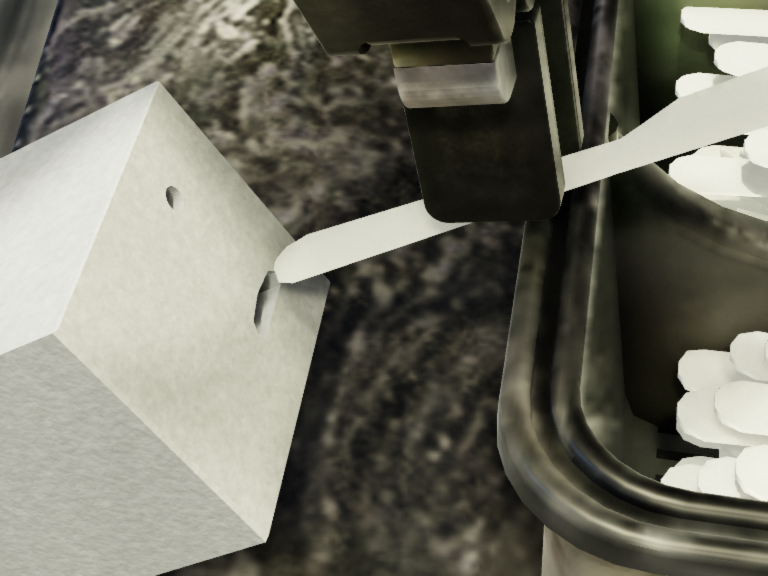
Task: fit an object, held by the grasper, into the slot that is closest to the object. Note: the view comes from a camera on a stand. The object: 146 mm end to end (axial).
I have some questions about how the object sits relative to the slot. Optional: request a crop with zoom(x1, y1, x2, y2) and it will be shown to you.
zoom(240, 140, 490, 390)
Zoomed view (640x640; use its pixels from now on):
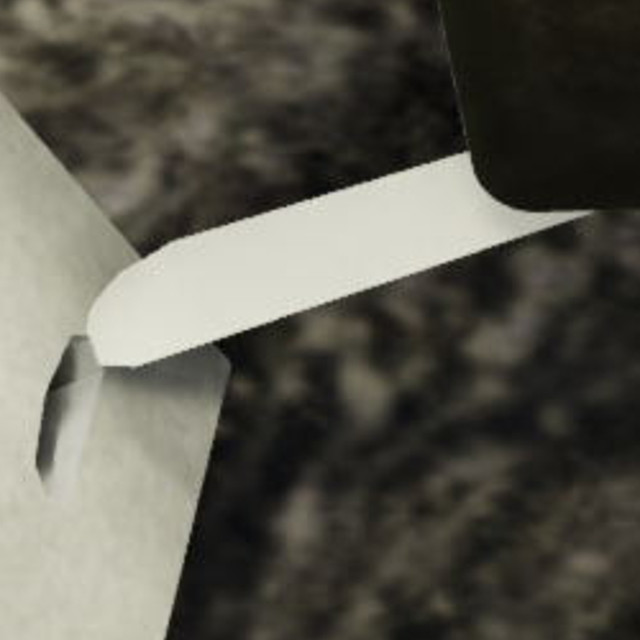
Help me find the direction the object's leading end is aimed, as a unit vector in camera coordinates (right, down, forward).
[-0.86, 0.28, 0.43]
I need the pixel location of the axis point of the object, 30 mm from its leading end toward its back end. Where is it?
[458, 199]
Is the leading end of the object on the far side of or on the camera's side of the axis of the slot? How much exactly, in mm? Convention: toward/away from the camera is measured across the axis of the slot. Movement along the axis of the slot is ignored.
Far side, 7.1 mm
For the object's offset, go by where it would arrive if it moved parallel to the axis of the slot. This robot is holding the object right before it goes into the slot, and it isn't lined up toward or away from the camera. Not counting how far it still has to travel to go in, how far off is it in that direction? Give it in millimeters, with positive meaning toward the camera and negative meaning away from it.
-7.1 mm
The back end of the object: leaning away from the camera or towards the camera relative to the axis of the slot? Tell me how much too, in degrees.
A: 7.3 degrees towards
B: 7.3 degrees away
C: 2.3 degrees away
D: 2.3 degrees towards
C
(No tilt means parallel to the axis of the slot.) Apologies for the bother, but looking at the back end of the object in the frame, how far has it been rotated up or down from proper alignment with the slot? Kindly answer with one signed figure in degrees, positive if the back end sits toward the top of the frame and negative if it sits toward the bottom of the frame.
-2.8°
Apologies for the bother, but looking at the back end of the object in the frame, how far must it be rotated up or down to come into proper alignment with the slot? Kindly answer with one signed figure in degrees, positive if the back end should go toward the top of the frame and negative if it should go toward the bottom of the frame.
+2.8°
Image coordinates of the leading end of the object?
[93, 322]
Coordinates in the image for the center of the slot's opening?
[66, 411]
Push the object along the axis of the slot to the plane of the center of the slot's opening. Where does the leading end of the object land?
[88, 324]
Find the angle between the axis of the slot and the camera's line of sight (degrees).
58.0 degrees
